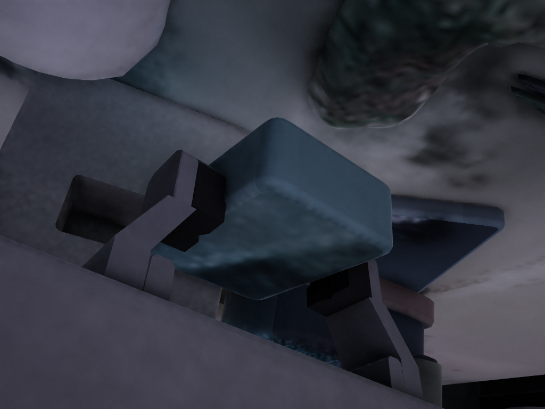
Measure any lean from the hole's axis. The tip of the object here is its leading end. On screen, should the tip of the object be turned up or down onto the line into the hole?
up

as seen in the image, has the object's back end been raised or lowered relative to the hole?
it's been raised.

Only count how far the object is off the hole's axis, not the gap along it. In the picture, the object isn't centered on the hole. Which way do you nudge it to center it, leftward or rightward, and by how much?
Leftward, 25.4 mm

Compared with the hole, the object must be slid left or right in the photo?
Left

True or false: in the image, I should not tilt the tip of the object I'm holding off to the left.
True

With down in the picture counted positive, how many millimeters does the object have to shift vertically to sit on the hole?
-16.0 mm

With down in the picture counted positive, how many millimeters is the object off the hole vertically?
16.0 mm

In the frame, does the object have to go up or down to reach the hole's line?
It has to go up in the frame.
